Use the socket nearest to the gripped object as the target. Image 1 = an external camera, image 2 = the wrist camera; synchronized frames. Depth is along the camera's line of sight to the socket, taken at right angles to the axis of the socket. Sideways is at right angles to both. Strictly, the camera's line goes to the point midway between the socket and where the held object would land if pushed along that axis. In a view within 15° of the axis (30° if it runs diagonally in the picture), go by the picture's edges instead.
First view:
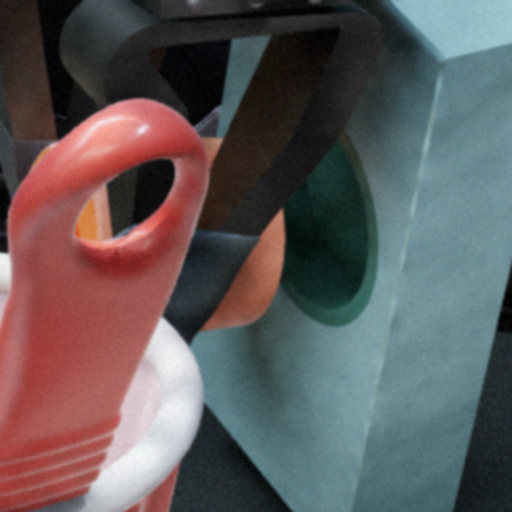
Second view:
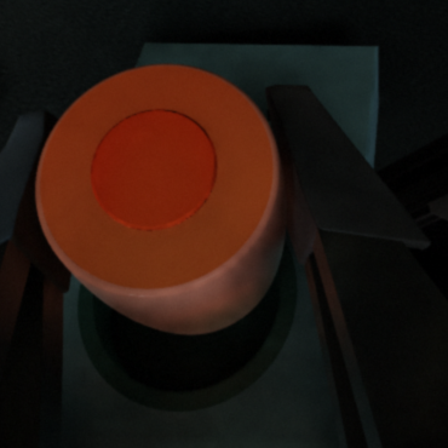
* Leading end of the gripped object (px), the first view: (242, 232)
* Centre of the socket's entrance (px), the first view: (310, 206)
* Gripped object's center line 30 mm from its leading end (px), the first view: (103, 236)
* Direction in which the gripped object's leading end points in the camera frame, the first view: [0.88, -0.03, 0.48]
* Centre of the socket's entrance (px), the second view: (183, 287)
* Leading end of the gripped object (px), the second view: (191, 240)
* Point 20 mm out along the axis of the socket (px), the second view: (158, 248)
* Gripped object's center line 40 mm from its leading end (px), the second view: (153, 167)
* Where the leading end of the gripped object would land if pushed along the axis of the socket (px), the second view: (204, 265)
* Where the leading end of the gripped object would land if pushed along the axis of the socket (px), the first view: (297, 218)

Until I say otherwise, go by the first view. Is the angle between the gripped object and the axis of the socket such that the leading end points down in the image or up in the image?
Down

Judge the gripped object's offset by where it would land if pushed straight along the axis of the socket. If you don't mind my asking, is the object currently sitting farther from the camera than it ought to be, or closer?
farther

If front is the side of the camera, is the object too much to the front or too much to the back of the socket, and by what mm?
Too much to the back, 6.3 mm.

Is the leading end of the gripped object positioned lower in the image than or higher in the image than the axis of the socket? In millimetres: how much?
Lower, 1.6 mm

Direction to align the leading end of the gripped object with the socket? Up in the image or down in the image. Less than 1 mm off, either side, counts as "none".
Up
